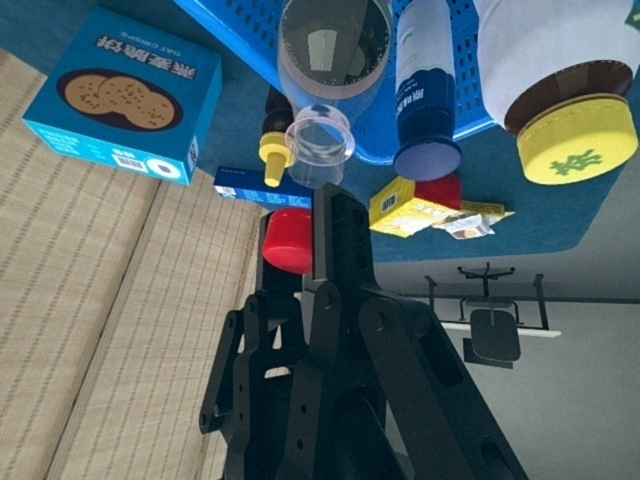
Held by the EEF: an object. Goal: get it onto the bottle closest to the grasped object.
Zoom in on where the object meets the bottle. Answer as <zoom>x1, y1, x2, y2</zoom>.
<zoom>210, 120, 390, 300</zoom>
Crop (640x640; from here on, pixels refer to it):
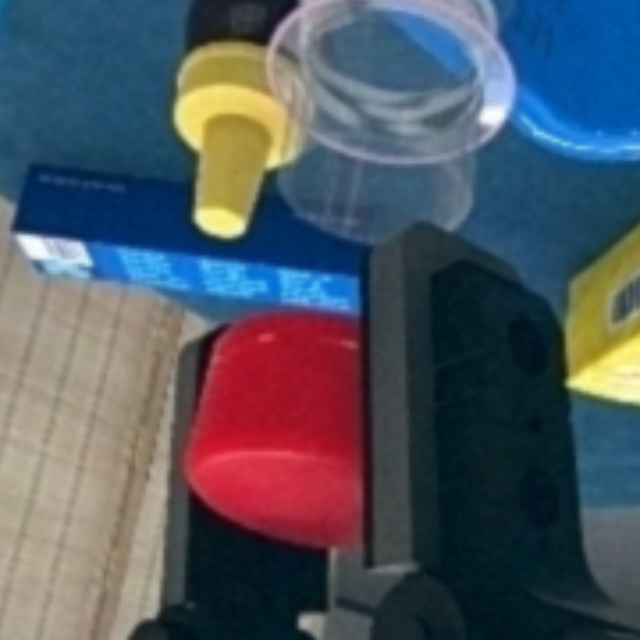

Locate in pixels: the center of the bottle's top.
[374, 193]

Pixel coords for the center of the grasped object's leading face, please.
[334, 382]

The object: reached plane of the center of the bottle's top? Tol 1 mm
No

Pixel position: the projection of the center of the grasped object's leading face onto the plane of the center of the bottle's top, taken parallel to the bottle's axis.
[359, 218]

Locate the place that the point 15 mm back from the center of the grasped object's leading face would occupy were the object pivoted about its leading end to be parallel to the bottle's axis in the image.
[317, 497]

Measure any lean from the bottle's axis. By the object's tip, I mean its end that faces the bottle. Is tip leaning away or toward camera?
away

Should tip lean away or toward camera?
toward

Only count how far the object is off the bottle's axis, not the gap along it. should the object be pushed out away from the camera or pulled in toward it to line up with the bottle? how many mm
pulled in toward the camera, 6.3 mm

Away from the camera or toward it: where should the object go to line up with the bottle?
Toward it

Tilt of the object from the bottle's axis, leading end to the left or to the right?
Right

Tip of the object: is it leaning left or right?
Right.

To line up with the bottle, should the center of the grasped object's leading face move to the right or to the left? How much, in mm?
Right, 1.4 mm

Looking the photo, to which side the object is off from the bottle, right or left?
Left
